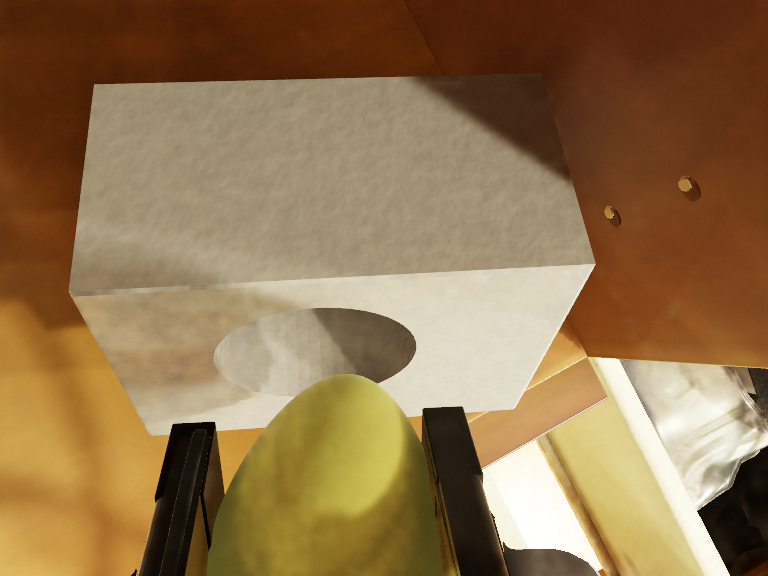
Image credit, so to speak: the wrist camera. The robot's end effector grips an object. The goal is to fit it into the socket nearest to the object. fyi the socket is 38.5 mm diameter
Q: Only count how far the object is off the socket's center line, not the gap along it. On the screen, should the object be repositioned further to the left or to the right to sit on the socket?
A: It should be repositioned further to the left.
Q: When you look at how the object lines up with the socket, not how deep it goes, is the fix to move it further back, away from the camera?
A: Yes
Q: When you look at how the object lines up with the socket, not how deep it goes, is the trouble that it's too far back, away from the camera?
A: No
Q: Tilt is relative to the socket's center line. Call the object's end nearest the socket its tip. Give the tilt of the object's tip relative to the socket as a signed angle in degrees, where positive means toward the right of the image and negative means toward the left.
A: +11°
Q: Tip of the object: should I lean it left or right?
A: Left.
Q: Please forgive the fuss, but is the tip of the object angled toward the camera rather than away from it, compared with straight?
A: No
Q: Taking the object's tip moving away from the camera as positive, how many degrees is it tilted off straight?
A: 3°
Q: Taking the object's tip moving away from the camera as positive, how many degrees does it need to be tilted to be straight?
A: -3°
